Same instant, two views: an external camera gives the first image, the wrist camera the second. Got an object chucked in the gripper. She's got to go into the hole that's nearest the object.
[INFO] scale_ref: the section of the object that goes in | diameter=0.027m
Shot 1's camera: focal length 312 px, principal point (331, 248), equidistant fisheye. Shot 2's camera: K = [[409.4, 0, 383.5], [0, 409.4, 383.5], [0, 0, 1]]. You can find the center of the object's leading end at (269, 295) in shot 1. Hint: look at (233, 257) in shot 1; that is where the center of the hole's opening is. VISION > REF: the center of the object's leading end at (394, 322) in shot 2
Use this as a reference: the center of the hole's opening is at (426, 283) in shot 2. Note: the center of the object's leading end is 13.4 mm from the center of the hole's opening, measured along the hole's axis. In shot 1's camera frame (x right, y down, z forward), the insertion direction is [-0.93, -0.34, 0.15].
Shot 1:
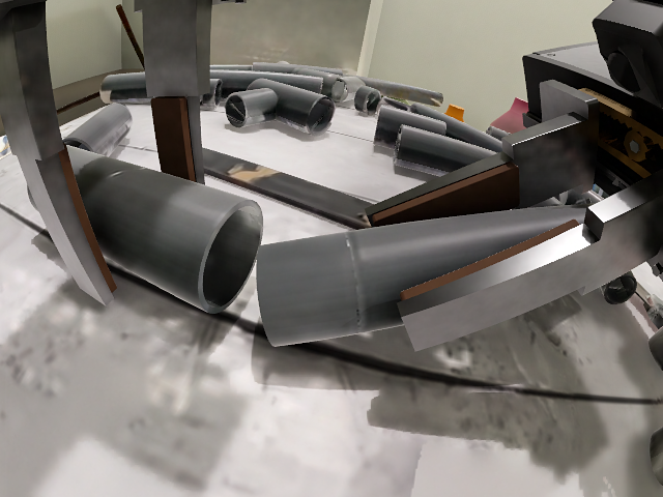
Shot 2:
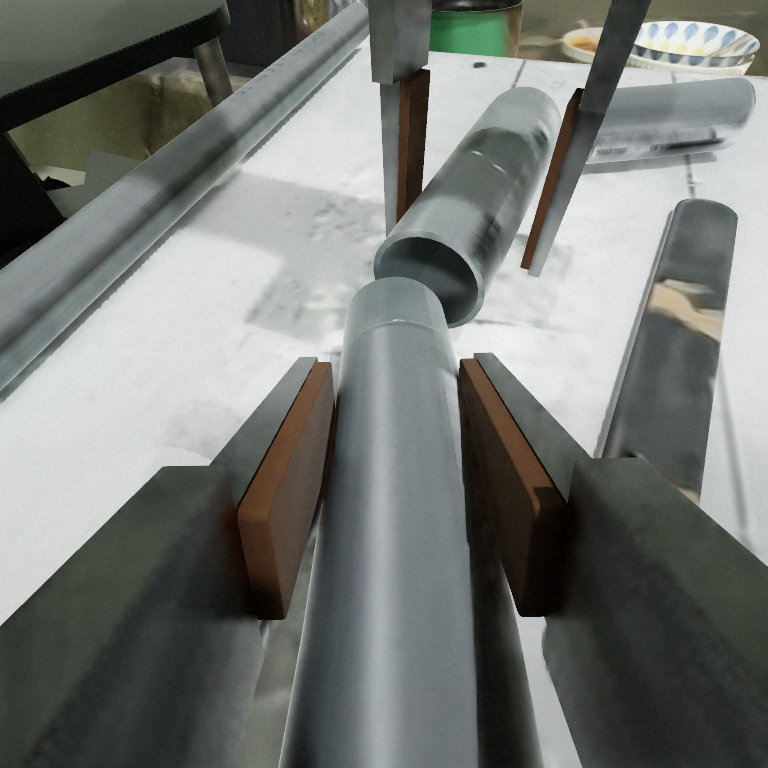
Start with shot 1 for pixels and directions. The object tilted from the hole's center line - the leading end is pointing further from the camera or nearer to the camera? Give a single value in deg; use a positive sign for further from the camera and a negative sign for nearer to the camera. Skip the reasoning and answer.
-4
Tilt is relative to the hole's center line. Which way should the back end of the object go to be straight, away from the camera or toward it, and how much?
Toward the camera, 4 degrees.
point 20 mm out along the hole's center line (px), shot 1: (299, 284)
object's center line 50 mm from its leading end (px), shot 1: (452, 269)
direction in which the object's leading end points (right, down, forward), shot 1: [-0.99, 0.13, -0.02]
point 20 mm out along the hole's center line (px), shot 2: (397, 332)
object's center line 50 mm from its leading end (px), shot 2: (397, 468)
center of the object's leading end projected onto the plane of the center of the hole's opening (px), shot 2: (414, 291)
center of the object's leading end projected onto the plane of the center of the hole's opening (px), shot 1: (226, 277)
